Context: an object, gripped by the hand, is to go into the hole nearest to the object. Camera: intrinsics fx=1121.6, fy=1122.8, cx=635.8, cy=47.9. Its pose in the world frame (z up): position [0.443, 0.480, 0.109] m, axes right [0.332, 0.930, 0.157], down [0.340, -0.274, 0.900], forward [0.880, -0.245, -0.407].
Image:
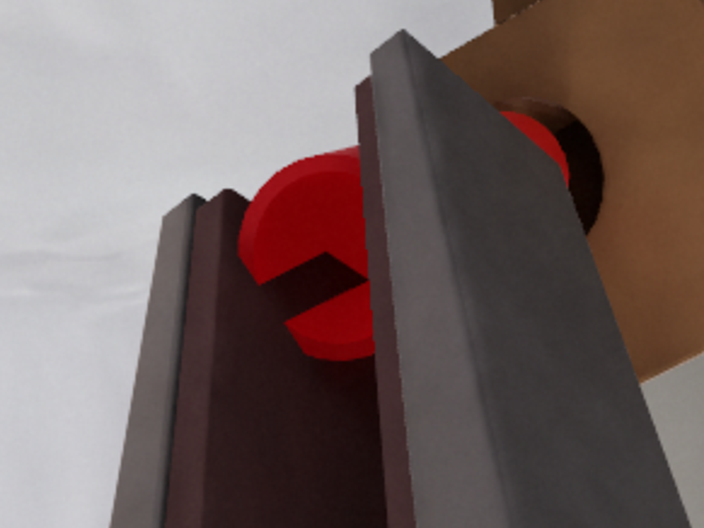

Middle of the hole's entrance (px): x=521, y=183
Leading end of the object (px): x=506, y=176
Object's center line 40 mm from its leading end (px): x=356, y=246
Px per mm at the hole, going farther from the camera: 8.1
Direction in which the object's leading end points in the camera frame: [0.18, -0.02, 0.98]
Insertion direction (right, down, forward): [0.29, 0.15, 0.94]
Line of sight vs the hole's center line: 22.9°
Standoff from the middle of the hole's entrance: 3.0 mm
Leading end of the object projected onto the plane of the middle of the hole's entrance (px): x=516, y=177
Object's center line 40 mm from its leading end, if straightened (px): x=302, y=156
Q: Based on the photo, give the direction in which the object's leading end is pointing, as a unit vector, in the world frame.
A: [0.92, -0.07, -0.39]
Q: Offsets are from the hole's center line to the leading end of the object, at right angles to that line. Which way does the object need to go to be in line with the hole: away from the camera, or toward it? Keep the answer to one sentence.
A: It needs to go toward the camera.
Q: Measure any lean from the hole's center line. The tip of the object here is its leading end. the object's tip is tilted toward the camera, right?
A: no
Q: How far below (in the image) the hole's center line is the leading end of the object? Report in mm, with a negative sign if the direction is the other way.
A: -0.6
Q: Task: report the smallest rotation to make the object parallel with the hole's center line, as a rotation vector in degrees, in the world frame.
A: [1, -11, 4]
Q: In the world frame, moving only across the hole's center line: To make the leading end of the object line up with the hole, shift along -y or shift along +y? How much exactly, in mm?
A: +y, 0.4 mm
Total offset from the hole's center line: 0.9 mm
